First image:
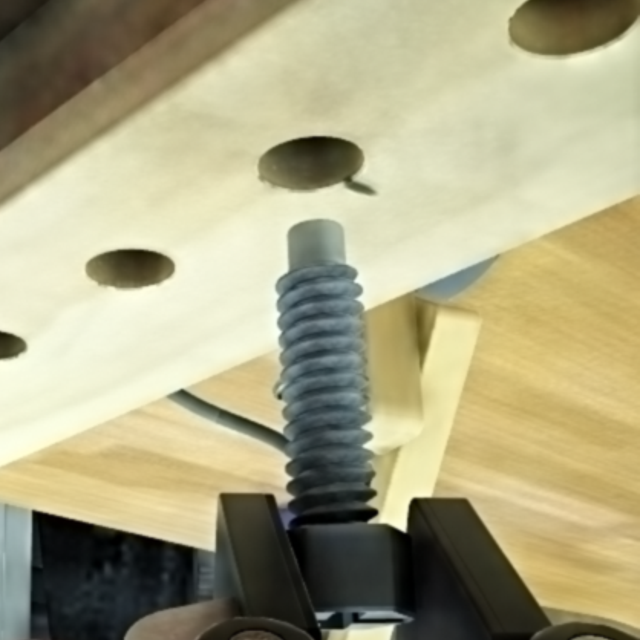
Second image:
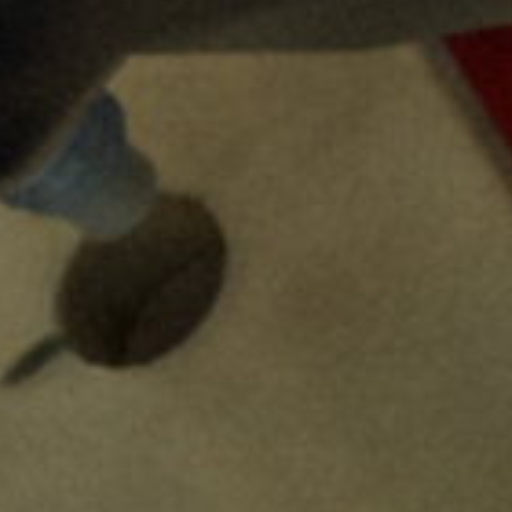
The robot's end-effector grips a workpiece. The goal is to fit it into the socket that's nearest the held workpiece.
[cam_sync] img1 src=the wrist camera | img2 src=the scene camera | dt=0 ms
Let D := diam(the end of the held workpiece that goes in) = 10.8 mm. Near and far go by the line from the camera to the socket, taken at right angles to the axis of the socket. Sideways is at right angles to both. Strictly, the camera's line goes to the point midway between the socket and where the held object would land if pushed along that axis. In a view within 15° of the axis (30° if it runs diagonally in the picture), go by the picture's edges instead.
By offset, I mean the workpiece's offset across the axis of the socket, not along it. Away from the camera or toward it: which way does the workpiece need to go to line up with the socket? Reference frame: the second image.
away
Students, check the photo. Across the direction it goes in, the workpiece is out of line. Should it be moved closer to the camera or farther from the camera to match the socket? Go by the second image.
Farther
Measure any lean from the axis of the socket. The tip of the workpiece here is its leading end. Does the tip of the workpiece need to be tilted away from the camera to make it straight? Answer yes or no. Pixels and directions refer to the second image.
yes
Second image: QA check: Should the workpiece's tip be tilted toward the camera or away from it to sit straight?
The tip should be tilted 3.2° away from the camera.
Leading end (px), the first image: (315, 228)
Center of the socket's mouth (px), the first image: (310, 165)
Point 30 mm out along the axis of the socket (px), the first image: (322, 368)
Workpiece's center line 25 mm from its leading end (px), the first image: (326, 413)
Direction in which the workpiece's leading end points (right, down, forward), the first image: [-0.01, -0.97, 0.25]
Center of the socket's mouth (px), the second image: (140, 279)
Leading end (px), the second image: (119, 199)
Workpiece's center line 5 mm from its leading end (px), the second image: (79, 167)
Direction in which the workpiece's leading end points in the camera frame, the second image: [0.61, 0.44, 0.66]
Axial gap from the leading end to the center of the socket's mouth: 12.8 mm
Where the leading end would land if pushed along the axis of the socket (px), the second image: (207, 280)
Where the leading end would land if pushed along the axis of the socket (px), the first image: (310, 142)
